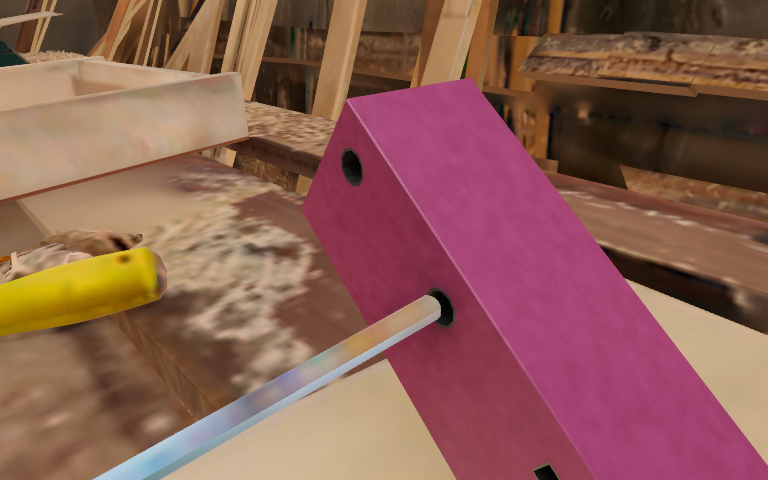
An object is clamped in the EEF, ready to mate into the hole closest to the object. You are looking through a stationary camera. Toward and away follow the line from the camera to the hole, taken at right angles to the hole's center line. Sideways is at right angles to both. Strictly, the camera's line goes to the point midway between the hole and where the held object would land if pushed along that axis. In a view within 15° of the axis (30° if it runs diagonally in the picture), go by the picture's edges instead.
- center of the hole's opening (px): (440, 308)
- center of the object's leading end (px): (436, 304)
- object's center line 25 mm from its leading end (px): (354, 350)
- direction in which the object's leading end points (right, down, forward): [0.79, -0.36, 0.50]
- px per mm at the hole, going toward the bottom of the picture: 4.1
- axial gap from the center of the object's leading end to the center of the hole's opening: 1 mm
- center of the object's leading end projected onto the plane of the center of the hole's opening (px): (440, 302)
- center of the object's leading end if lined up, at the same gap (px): (436, 309)
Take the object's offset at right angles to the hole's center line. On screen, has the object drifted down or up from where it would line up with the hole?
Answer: Up
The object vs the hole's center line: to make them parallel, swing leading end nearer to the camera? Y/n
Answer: no
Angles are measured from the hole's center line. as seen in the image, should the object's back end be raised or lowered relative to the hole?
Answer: it should be raised.
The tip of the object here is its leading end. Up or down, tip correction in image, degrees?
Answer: Down 5°
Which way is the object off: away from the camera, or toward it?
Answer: toward
